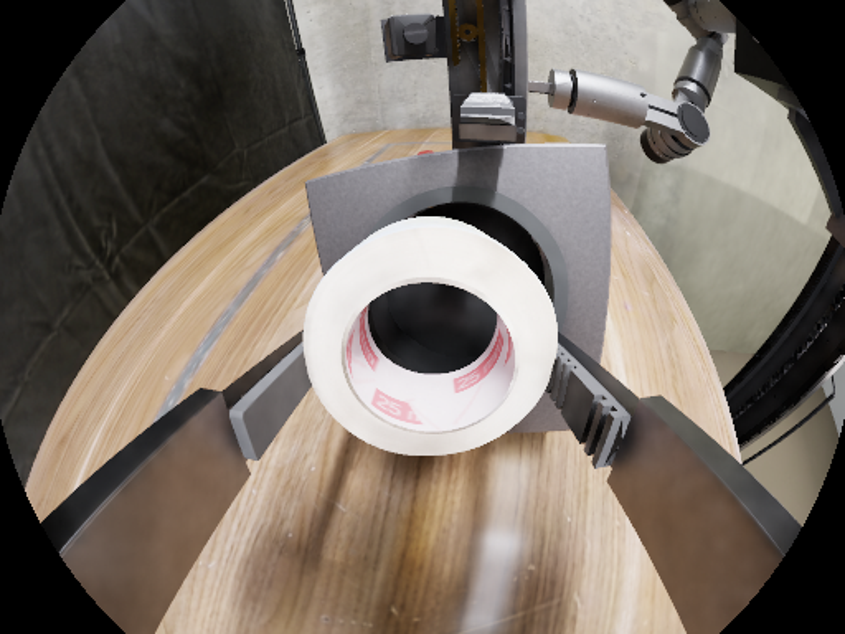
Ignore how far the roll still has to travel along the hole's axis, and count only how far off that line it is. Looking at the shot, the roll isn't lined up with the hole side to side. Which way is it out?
Left
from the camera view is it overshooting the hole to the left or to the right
to the left
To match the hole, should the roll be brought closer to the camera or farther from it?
Closer
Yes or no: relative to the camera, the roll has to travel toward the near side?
Yes
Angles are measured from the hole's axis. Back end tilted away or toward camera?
toward
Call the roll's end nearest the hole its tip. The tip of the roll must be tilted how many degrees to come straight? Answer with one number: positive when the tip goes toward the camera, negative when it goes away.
+3.5°
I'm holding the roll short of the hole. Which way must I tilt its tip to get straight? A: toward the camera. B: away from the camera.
A
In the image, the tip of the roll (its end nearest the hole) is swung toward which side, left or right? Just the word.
left
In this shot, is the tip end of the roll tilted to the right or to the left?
It's tilted to the left.
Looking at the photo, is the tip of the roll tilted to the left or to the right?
To the left.
